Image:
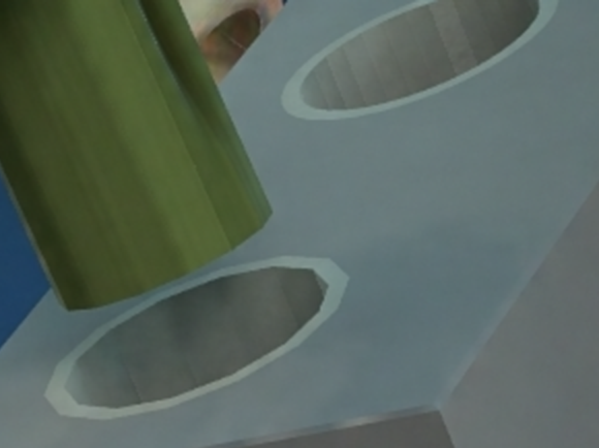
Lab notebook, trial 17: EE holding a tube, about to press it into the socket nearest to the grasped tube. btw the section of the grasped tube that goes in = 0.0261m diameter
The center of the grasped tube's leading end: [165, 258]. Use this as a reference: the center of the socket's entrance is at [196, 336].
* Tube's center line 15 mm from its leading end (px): [110, 137]
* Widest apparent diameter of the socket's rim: 281 px
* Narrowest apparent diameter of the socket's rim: 95 px

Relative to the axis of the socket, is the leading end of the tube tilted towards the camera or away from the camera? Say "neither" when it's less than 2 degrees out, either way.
Towards
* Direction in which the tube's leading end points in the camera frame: [0.41, 0.88, 0.24]

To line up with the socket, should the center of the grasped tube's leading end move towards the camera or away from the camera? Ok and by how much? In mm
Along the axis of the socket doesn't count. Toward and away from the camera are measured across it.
0.2 mm towards
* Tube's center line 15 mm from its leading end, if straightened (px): [115, 140]
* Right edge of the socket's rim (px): [327, 280]
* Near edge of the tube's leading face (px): [175, 280]

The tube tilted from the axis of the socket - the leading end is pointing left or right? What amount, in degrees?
1 degree right
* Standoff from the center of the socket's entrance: 9.8 mm
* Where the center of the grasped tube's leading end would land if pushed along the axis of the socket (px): [198, 334]
